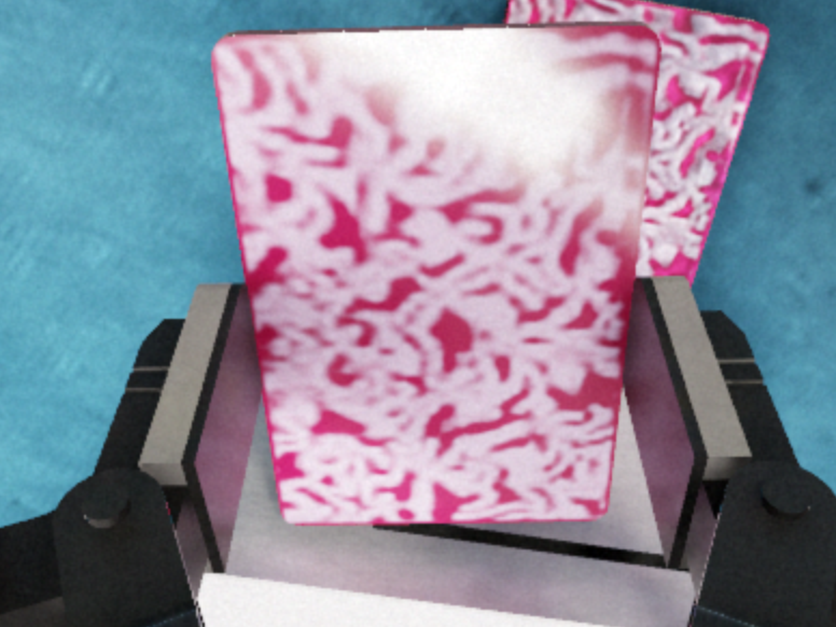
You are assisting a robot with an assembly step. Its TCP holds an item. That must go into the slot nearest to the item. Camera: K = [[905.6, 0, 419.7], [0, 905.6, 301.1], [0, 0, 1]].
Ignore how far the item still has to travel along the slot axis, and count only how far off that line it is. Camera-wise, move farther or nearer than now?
Farther

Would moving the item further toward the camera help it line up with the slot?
No

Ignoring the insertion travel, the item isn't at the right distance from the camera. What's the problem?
It's too close to the camera.

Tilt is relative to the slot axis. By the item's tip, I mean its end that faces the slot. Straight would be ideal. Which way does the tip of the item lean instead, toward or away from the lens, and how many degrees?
Away from the lens, 11°

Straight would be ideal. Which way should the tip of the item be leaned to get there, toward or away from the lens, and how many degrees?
Toward the lens, 11°

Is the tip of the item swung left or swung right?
It's swung right.

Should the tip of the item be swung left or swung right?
It should be swung left.

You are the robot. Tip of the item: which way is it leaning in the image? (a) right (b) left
a

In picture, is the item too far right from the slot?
No
